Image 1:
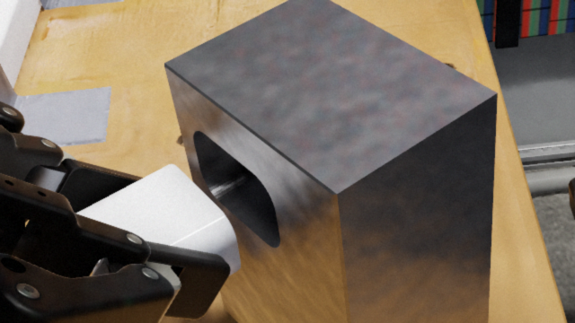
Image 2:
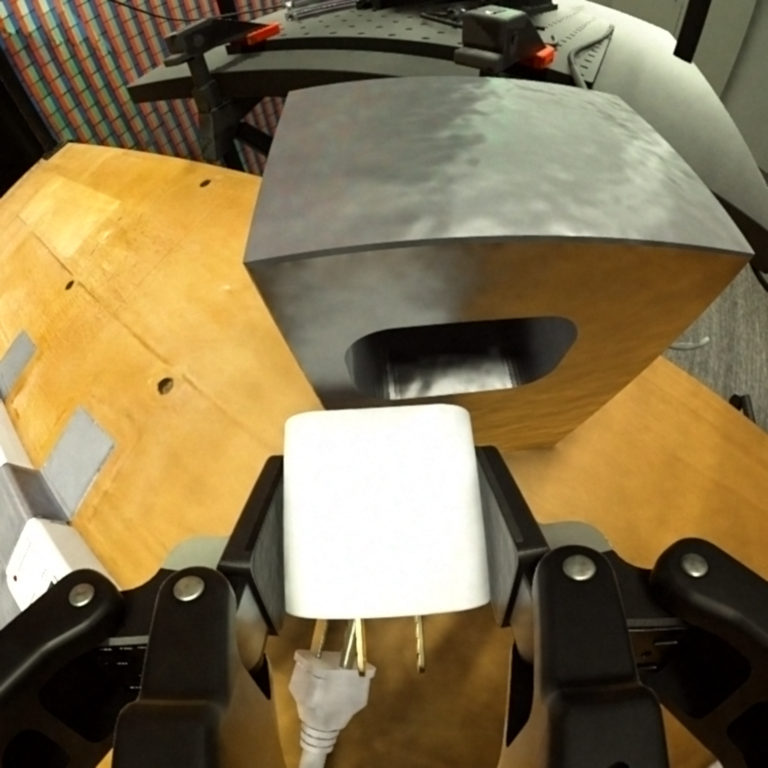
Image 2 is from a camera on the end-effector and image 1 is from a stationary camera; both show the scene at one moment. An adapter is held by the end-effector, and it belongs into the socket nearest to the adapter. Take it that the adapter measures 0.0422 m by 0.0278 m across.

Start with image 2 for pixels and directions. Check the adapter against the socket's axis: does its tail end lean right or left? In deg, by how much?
Left, 1°
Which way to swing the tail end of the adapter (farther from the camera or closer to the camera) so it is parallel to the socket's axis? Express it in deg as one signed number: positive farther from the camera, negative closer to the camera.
1
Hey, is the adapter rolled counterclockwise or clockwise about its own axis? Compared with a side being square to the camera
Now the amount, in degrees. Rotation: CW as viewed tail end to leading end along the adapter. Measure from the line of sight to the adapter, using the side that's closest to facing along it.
Counterclockwise, 1°
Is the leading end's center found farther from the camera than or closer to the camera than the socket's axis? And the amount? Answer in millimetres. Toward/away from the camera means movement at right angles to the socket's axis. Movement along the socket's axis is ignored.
Farther, 21.0 mm
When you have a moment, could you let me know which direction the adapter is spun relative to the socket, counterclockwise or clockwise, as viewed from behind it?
Clockwise
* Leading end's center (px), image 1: [204, 216]
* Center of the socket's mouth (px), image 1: [235, 188]
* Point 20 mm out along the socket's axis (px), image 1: [181, 220]
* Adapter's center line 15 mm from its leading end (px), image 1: [166, 237]
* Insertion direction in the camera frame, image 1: [0.79, -0.47, 0.40]
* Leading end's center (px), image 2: [377, 428]
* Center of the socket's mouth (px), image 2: [463, 363]
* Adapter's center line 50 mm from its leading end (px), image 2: [390, 642]
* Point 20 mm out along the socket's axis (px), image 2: [480, 466]
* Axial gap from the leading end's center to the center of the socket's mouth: 4.1 mm
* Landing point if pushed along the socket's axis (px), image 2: [376, 412]
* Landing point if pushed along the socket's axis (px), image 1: [214, 210]
